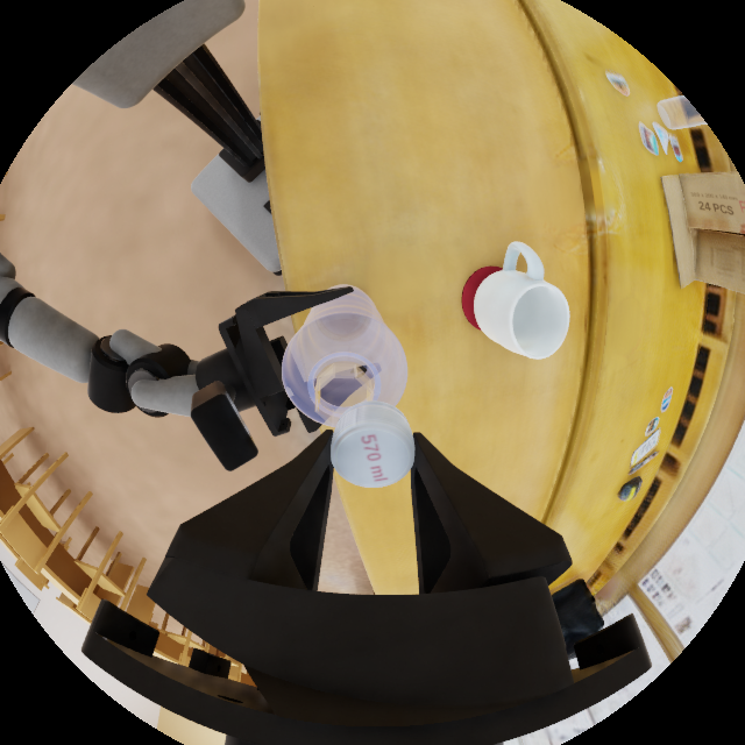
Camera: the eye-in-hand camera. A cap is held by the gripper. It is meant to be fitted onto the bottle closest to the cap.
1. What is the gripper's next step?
Tilt the cap's rear end 6° right, pivoting on its leading end. Move the cap 11.3 mm left and 10.9 mm toward the camera. Then guide it straight on.
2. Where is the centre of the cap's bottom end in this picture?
(372, 432)
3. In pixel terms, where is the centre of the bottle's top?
(344, 402)
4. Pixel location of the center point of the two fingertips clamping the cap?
(373, 442)
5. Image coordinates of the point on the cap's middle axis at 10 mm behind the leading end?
(372, 446)
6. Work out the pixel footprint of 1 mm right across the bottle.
2.2
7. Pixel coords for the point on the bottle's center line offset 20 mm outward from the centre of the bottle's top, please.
(344, 426)
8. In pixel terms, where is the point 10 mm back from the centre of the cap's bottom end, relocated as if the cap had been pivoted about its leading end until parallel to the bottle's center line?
(375, 446)
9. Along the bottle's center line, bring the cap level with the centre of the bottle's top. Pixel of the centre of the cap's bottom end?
(370, 420)
